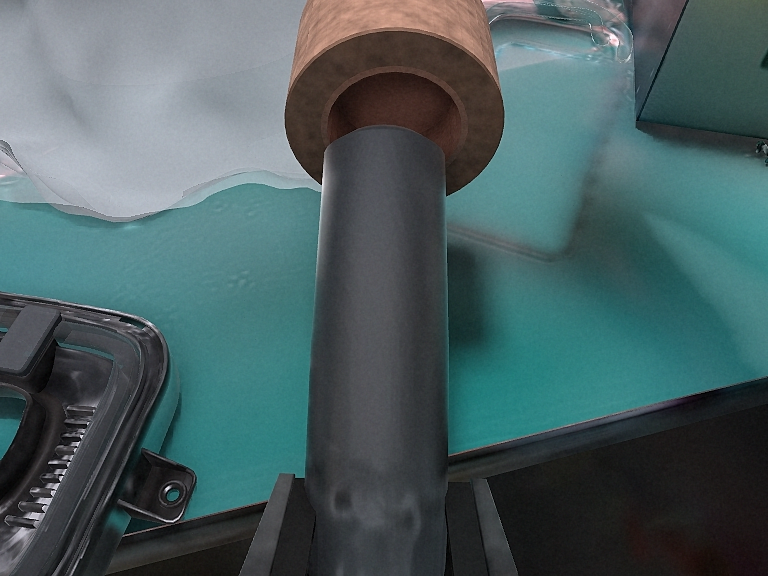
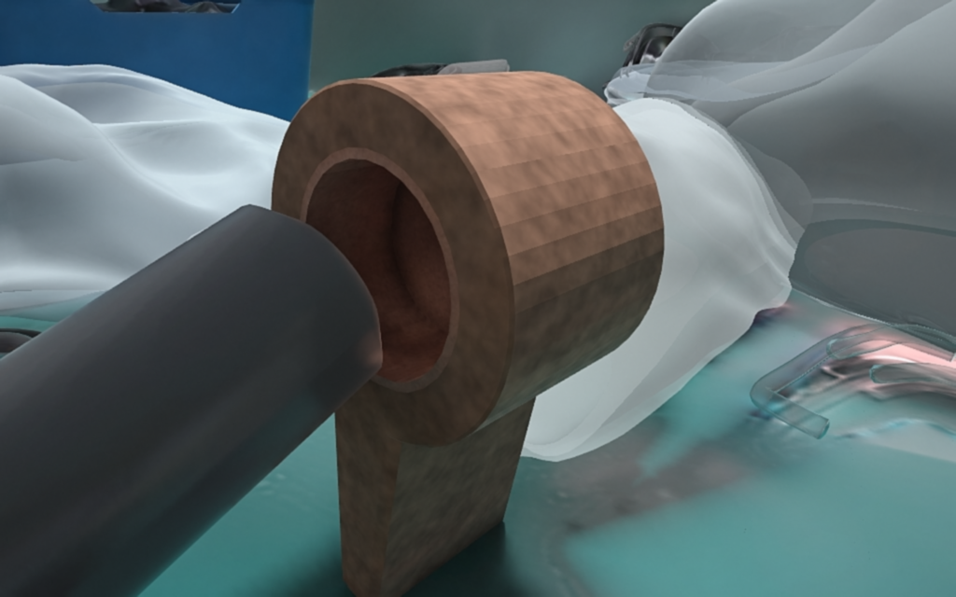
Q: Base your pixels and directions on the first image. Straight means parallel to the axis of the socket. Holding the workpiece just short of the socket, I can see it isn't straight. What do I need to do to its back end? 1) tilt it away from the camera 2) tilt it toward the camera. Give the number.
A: 2
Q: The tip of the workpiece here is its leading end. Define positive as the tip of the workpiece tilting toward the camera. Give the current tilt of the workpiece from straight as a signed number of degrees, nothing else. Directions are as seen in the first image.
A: 23.1
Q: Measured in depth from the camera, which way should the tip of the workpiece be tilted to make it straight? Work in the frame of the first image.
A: Away from the camera
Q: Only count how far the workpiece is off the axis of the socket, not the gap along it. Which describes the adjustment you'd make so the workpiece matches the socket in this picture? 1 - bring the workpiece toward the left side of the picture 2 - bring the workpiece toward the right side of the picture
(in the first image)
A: 2
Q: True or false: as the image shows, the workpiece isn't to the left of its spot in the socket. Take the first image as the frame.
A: False
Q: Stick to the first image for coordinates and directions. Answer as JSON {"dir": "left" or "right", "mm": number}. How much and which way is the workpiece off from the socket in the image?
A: {"dir": "left", "mm": 2.9}
